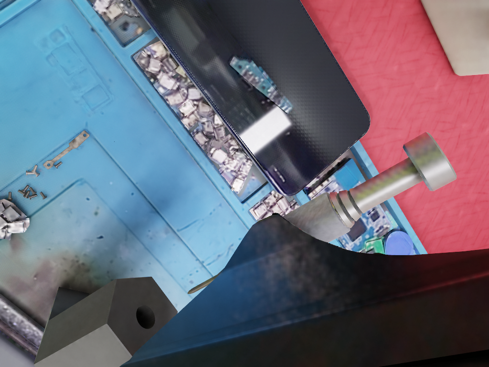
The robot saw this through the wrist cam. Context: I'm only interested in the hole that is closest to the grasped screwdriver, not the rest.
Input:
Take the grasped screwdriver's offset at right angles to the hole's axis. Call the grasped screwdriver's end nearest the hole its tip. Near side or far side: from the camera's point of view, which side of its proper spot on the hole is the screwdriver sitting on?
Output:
Far side
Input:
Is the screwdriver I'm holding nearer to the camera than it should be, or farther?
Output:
It's farther than it should be.
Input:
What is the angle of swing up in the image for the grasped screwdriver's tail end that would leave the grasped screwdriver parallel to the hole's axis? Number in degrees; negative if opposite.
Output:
0
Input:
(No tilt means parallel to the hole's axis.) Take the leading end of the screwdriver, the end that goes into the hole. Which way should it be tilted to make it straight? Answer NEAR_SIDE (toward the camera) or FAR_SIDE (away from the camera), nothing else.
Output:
FAR_SIDE
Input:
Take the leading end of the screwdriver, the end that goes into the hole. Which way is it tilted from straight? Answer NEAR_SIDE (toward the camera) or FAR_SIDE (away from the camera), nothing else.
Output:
NEAR_SIDE
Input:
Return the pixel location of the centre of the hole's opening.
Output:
(145, 316)
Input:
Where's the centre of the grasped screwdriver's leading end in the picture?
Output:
(187, 293)
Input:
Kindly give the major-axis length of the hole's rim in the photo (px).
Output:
25
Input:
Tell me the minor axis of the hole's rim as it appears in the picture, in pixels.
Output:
18
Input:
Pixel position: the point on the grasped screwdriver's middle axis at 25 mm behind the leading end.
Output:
(236, 267)
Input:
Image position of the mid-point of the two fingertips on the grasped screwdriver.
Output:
(298, 234)
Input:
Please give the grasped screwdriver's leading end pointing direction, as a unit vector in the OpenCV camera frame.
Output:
[-0.80, 0.50, 0.33]
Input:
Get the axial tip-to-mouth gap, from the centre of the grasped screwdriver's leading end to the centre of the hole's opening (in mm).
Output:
21.4
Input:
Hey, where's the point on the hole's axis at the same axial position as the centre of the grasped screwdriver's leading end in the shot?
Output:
(181, 297)
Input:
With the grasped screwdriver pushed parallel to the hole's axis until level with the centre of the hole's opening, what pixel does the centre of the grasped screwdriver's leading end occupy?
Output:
(152, 312)
